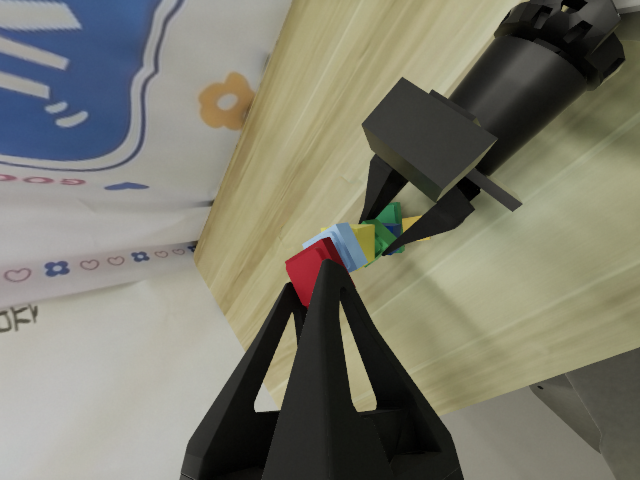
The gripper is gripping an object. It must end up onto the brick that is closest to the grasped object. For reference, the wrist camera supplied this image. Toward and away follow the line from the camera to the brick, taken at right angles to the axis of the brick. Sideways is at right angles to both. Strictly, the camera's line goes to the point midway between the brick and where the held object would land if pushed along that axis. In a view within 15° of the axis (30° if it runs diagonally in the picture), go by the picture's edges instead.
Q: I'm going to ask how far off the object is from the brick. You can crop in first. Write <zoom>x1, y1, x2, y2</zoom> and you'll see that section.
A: <zoom>290, 210, 400, 320</zoom>
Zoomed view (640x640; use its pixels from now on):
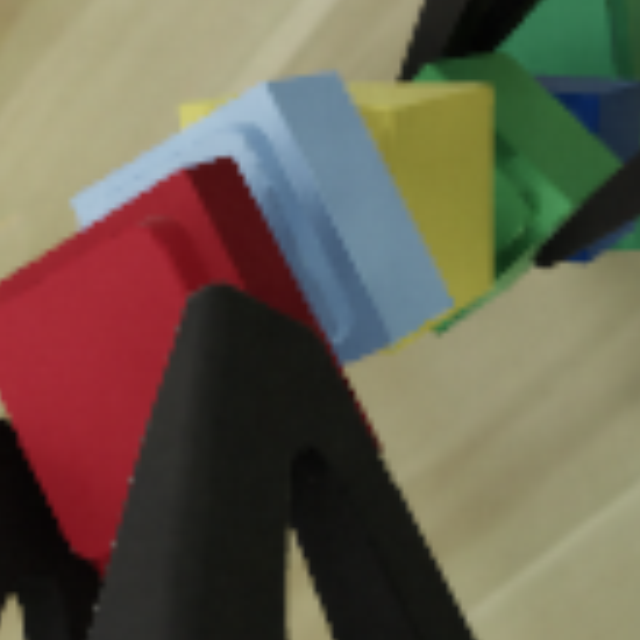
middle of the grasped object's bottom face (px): (191, 358)
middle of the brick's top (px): (196, 275)
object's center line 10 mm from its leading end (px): (136, 386)
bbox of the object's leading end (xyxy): [25, 151, 389, 544]
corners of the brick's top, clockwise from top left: (67, 216), (234, 114), (344, 343), (161, 423)
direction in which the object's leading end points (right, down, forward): [0.54, -0.14, 0.83]
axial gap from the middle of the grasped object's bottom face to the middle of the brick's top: 10.3 mm
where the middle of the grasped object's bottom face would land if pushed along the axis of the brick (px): (242, 334)
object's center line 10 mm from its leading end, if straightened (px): (135, 384)
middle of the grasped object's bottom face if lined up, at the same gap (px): (143, 295)
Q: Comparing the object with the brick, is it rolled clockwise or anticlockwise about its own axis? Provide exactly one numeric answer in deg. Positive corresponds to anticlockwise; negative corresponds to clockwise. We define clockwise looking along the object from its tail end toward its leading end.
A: 1.3
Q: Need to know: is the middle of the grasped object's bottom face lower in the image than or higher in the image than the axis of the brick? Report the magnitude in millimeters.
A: lower, 7.9 mm
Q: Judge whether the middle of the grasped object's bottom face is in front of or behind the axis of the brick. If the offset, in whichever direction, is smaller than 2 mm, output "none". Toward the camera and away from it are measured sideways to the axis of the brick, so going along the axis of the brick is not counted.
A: in front
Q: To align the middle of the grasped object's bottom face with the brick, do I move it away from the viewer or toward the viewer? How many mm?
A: away, 2.6 mm
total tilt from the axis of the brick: 1.0°
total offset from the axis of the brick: 8.3 mm
